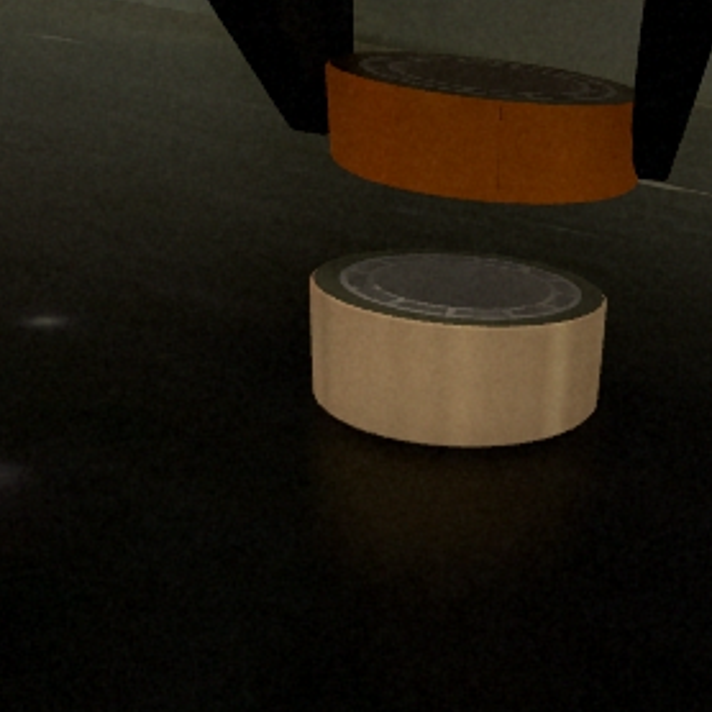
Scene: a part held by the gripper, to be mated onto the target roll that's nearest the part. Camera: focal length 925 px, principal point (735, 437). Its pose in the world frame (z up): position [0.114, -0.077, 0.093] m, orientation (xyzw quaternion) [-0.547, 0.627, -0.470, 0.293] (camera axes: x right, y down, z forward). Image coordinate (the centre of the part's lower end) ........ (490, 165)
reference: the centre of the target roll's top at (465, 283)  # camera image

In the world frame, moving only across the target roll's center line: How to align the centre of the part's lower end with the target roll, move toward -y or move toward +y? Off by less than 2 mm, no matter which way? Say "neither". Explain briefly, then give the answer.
Move to the right ≈ -3.0 mm, along [0.01, -1.00, 0.00]
Move away from the viewer ≈ -2.6 mm, along [1.00, 0.01, 0.00]
y: -3.0 × -1.0 + -2.6 × 0.01 = 3.0 mm
Answer: +y

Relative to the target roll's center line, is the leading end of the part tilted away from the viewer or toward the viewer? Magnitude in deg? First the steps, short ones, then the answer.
If it were straight, the part would be seen about 82° from end-on
It's seen about 78° from end-on
Its tail end leans 82 - 78 = 4° toward the viewer, so its leading end points away from the viewer
Answer: away, 4°

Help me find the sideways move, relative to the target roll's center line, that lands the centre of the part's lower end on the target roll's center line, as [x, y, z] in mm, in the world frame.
[-2.6, 3.0, 0.0]

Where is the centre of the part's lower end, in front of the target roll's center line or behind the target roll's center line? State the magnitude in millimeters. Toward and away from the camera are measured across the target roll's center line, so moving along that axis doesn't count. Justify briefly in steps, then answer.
Leading end at (490, 165), target roll at (465, 283)
Gap along the axis ≈ 17.1 mm
Pushed straight on, it lands at (485, 280)
Its miss has a component of 4.6 px away from the viewer
Scale that way ≈ 1.75 px/mm
Offset = 4.6 / 1.75 = 2.6 mm
Answer: behind, 2.6 mm

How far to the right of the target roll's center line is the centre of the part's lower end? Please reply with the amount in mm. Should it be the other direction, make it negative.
3.0

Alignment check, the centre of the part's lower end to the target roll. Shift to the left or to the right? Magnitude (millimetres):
left, 3.0 mm

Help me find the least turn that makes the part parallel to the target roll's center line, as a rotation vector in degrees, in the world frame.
[2, 4, 0]
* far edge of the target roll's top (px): (467, 250)
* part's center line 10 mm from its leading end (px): (492, 93)
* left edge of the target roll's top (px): (310, 271)
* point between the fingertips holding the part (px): (491, 134)
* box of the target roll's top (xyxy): [311, 248, 607, 328]
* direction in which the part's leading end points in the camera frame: [-0.14, 0.88, 0.45]
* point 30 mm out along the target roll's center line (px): (472, 68)
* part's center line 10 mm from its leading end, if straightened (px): (494, 92)
